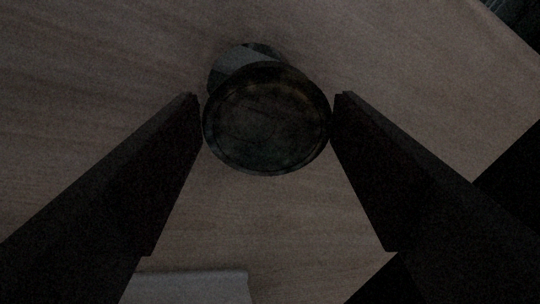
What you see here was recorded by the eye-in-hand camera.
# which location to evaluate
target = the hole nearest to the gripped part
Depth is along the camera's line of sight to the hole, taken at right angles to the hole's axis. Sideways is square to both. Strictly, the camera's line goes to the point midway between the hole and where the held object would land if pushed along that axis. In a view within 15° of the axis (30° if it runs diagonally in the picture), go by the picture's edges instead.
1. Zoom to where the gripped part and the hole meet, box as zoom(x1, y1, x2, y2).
zoom(140, 0, 380, 240)
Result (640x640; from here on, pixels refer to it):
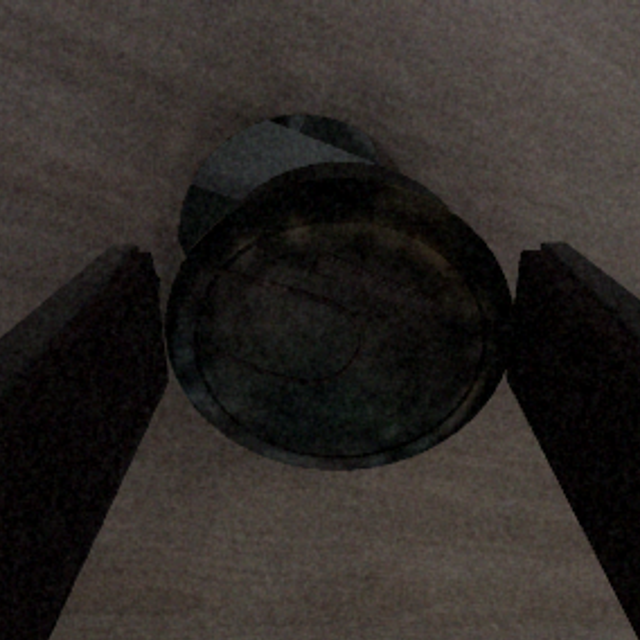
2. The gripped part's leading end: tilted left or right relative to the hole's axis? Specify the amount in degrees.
14° right
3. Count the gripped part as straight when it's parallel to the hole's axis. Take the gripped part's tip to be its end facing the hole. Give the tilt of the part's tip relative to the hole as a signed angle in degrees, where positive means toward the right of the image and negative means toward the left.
+14°
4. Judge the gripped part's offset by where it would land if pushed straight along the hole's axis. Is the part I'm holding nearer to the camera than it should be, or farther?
It's nearer than it should be.
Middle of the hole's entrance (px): (299, 239)
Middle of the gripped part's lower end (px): (340, 294)
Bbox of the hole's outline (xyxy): [178, 116, 410, 340]
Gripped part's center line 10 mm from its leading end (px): (342, 330)
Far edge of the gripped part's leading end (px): (390, 390)
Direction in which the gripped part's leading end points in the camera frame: [-0.02, -0.64, 0.77]
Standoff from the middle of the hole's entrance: 27 mm
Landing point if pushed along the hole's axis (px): (301, 225)
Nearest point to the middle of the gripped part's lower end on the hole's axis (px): (338, 310)
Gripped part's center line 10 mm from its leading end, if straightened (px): (359, 327)
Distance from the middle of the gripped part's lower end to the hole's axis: 3 mm
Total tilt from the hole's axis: 15°
